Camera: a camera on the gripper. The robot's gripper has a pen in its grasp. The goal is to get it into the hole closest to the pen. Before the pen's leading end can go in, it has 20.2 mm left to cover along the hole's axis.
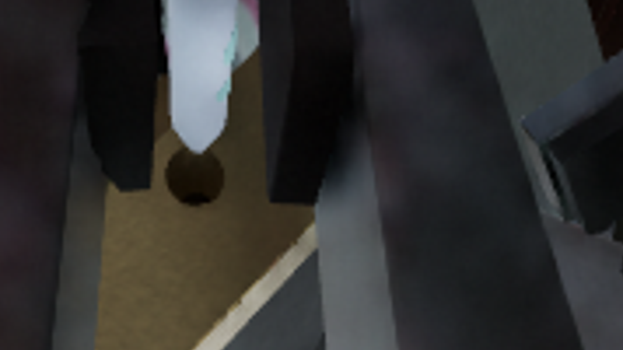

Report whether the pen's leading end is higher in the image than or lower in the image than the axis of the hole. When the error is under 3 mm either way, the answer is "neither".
neither

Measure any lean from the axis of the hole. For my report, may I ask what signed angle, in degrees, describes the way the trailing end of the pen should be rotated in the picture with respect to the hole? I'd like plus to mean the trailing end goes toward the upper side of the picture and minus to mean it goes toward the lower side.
-5°
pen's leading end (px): (197, 144)
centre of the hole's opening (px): (195, 175)
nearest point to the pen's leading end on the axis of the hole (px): (193, 144)
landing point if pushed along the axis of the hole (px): (198, 175)
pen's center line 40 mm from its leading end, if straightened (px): (193, 58)
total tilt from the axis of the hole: 5 degrees
